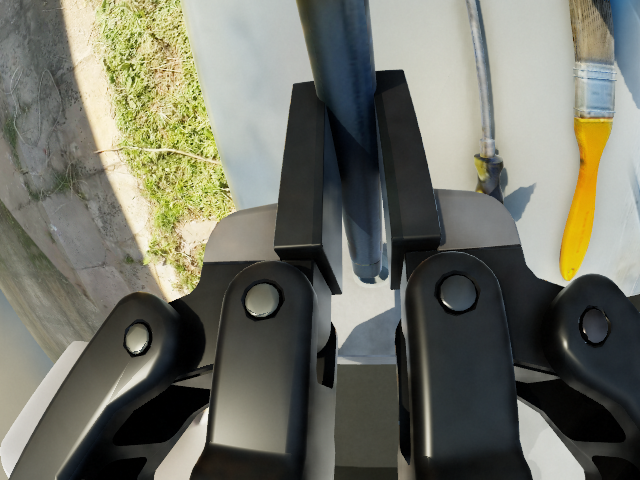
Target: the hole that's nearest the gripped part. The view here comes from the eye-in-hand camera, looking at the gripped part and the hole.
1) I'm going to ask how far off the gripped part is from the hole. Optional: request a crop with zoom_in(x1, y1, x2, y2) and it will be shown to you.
zoom_in(320, 180, 430, 290)
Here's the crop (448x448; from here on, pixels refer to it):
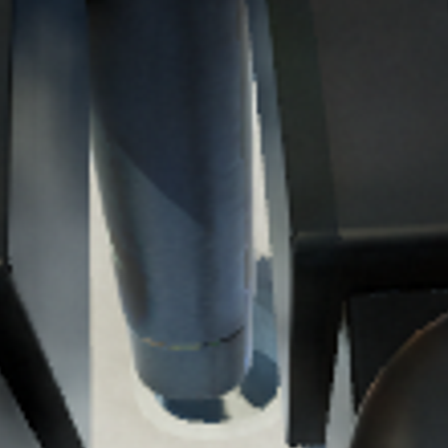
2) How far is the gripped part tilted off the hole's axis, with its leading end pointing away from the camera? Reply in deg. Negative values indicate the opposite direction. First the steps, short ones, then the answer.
Leading end at [192, 350]
30 mm back along its center line: [174, 160]
If it were straight, that would be at [149, 189]
The difference has a component of 22.5 px away from the camera
At about 12.31 px/mm, that's 22.5 / 12.31 = 1.8 mm
Its tail end leans asin(1.8 / 30) = 3° that way, so its leading end points toward the camera
So: -3
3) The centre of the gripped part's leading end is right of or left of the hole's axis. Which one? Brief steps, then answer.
Leading end at [192, 350], hole at [215, 359]
Gap along the axis ≈ 3.3 mm
Pushed straight in, it lands at [196, 364]
Its miss has a component of 19.6 px left
Scale that way ≈ 10.85 px/mm
Offset = 19.6 / 10.85 = 1.8 mm
So: left
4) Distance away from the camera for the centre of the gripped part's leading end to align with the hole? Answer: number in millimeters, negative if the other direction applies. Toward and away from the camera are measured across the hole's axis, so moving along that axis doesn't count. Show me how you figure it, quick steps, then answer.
Leading end at [192, 350], hole at [215, 359]
Gap along the axis ≈ 3.3 mm
Pushed straight in, it lands at [196, 364]
Its miss has a component of 0.7 px toward the camera
Scale that way ≈ 10.05 px/mm
Offset = 0.7 / 10.05 = 0.1 mm
So: 0.1
